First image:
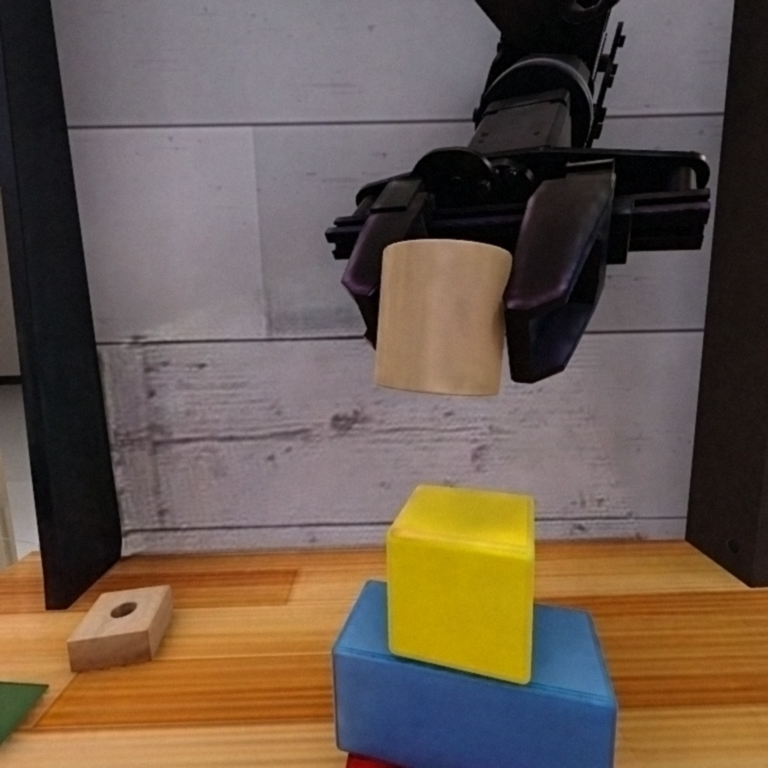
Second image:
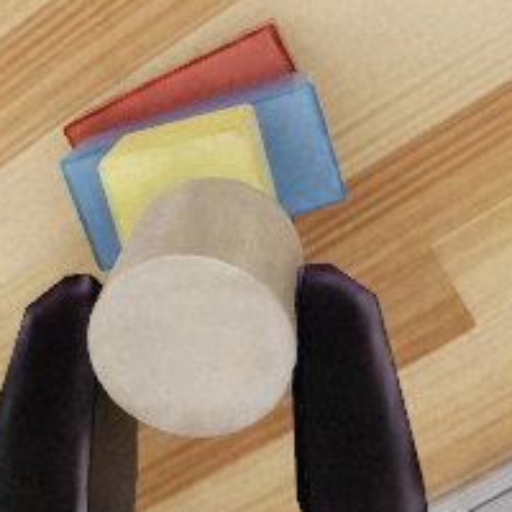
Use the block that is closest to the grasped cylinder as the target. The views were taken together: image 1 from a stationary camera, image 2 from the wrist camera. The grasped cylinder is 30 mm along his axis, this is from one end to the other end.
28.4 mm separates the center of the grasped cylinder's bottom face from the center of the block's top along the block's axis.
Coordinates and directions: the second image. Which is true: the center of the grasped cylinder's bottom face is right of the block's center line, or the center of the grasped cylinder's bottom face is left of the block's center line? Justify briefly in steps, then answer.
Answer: Leading end at (215, 258), block at (189, 215)
Gap along the axis ≈ 28.4 mm
Pushed straight on, it lands at (226, 211)
Its miss has a component of 34.2 px right
Scale that way ≈ 5.22 px/mm
Offset = 34.2 / 5.22 = 6.6 mm
So: right

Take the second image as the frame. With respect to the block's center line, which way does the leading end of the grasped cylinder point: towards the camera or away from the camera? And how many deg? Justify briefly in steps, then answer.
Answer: If it were straight, the grasped cylinder would be seen about 19° from end-on
It's seen about 26° from end-on
Its back end leans 26 - 19 = 7° away from the camera, so its leading end points towards the camera
So: 7° towards

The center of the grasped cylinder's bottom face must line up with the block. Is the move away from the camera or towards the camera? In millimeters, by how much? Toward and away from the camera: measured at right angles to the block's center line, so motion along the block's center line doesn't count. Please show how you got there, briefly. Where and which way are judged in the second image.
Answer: The second image: leading end at (215, 258), block at (189, 215)
The first image: leading end at (435, 388), block at (465, 510)
Let g be the gap along the axis, d the offset away from the second image's camera, and s the offset to the right in the second image
s ≈ 6.6 mm
In the second image it looks 5.0 mm out along the axis: 0.29 g + 0.96 d - 0.06 s = 5.0
In the first image it looks 26.5 mm out along the axis: 0.91 g + 0.33 d + 0.27 s = 26.5
Solving: g = 28.2 mm, d = -2.9 mm
So: 2.9 mm away

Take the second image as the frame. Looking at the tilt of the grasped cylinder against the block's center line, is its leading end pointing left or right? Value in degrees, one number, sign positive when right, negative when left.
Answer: 0
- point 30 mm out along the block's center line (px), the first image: (466, 382)
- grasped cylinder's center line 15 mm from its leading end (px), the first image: (441, 322)
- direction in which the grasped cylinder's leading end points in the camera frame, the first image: [-0.07, 0.99, 0.09]
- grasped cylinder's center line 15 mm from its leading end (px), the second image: (204, 300)
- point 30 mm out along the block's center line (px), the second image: (171, 266)
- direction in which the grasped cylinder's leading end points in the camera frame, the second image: [0.12, -0.46, 0.88]
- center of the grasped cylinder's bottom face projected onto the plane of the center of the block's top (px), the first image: (435, 505)

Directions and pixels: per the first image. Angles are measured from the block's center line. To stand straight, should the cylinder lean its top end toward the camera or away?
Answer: toward
